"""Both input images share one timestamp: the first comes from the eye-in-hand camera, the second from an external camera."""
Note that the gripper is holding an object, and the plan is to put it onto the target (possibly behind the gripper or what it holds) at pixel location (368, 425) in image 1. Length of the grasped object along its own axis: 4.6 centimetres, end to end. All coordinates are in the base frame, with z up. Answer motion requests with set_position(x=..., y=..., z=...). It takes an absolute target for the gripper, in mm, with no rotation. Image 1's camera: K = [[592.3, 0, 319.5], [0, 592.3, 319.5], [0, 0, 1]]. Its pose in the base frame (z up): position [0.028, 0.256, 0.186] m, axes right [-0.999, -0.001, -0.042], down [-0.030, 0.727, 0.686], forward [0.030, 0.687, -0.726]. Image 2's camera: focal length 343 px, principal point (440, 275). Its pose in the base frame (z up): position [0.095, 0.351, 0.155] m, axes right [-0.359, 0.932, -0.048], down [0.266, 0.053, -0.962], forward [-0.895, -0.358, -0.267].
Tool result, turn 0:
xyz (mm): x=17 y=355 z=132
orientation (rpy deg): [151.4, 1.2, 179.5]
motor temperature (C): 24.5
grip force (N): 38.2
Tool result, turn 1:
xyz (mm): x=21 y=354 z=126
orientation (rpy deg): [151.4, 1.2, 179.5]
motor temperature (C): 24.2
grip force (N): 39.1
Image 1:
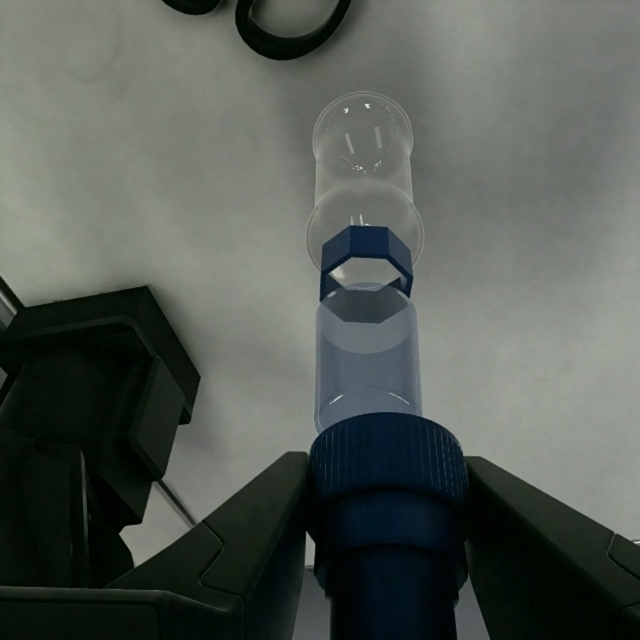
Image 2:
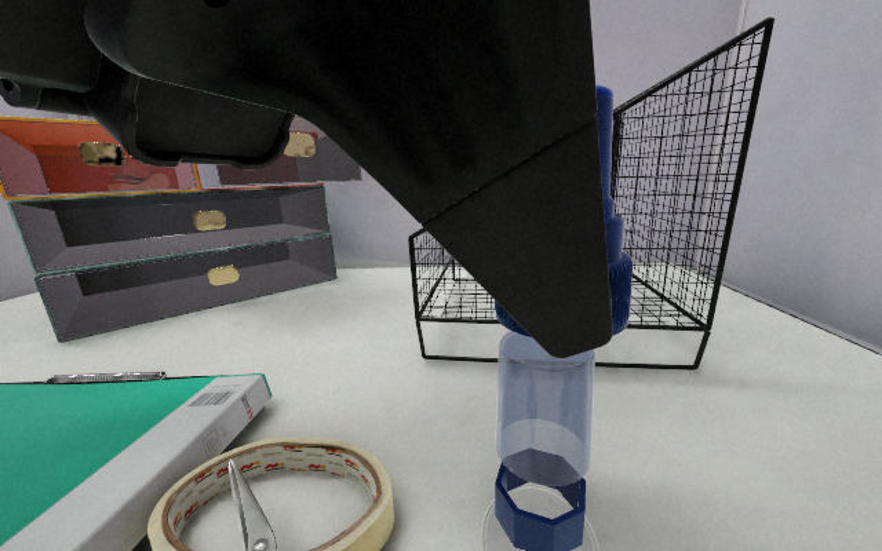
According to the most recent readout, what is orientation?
[151.4, 1.2, 179.5]
